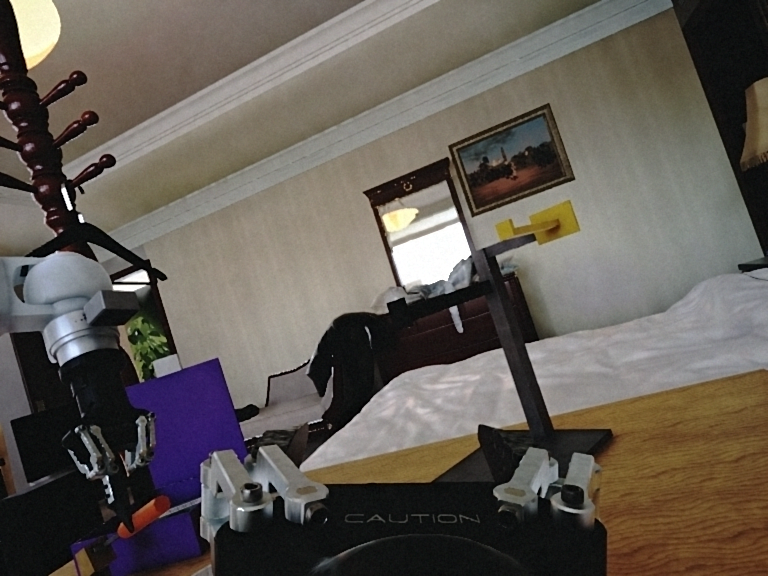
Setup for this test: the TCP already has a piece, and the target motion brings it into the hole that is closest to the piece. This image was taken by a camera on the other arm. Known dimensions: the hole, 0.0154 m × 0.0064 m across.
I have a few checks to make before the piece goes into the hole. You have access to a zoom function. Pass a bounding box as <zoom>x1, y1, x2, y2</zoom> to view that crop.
<zoom>60, 476, 160, 576</zoom>
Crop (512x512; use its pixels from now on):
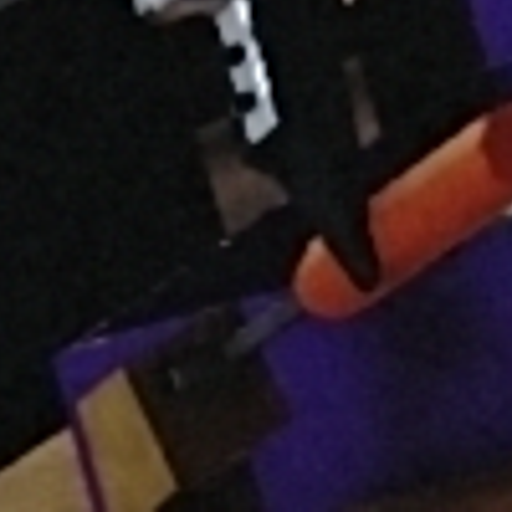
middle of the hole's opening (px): (191, 361)
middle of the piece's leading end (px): (205, 366)
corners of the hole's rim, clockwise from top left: (149, 368), (220, 328), (232, 354), (162, 395)
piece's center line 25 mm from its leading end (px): (259, 326)
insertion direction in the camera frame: [-0.69, 0.59, 0.41]
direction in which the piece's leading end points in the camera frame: [-0.72, 0.56, 0.41]
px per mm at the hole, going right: 4.7
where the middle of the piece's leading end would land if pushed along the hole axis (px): (194, 375)
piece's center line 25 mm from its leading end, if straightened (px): (256, 323)

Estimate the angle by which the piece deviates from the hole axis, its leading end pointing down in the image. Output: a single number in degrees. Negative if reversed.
-0.8

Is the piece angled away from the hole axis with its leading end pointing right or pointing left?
left

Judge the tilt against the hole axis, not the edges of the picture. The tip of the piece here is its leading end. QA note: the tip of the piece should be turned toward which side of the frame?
Right

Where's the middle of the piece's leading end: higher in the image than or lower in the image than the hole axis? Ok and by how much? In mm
lower, 2.3 mm

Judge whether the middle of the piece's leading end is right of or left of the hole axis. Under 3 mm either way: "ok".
ok

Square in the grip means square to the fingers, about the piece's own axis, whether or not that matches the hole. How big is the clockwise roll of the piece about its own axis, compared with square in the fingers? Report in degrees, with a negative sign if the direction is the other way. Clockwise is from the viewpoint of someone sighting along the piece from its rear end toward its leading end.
-6.0
